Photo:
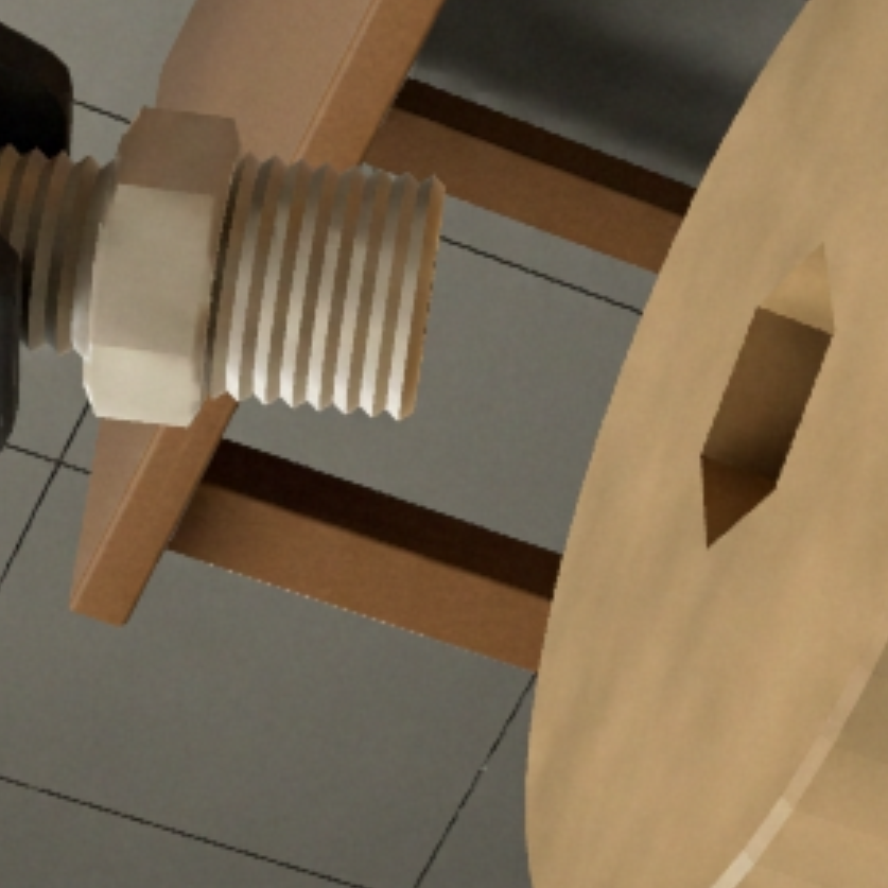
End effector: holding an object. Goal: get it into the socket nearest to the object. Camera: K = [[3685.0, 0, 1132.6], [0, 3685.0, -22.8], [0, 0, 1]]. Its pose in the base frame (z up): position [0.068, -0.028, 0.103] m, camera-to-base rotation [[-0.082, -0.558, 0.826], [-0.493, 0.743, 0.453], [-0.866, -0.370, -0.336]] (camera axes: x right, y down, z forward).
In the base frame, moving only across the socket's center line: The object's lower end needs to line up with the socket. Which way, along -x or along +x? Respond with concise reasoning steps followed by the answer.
Move toward the bottom of the picture ≈ -1.4 mm, along [-0.61, 0.79, 0.00]
Move to the far side ≈ -6.1 mm, along [0.79, 0.61, 0.00]
x: -1.4 × -0.61 + -6.1 × 0.79 = -4.0 mm
Answer: -x
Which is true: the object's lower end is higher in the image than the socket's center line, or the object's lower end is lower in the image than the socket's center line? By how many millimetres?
Lower, 1.4 mm
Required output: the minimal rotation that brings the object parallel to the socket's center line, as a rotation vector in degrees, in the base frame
[18, -1, 0]
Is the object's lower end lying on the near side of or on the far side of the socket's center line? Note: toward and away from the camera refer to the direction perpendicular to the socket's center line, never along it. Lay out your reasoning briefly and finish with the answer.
Leading end at [429, 299], socket at [765, 394]
Gap along the axis ≈ 17.8 mm
Pushed straight in, it lands at [726, 408]
Its miss has a component of 31.6 px to the far side
Scale that way ≈ 5.19 px/mm
Offset = 31.6 / 5.19 = 6.1 mm
Answer: Far side
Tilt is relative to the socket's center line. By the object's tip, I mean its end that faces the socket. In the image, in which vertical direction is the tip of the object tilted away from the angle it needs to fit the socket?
Up
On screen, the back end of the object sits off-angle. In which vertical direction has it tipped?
Down
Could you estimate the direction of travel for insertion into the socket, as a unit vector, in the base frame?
[0.00, 0.00, -1.00]
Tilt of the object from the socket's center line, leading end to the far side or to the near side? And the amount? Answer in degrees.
Near side, 12°
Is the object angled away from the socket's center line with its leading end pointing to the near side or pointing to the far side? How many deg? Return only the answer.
Near side, 12°
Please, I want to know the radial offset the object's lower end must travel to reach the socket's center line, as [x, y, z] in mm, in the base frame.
[-4.0, -4.8, 0.0]
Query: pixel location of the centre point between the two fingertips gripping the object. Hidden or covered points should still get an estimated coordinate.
[46, 258]
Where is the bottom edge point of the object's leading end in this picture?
[411, 423]
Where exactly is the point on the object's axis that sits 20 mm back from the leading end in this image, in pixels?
[50, 252]
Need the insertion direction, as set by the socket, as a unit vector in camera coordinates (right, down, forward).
[0.87, 0.37, 0.34]
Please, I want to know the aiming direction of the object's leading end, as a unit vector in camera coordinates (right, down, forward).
[0.98, 0.14, 0.16]
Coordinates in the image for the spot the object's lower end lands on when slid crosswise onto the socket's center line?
[461, 282]
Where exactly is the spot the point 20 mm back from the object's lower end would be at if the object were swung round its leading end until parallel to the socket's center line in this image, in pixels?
[72, 168]
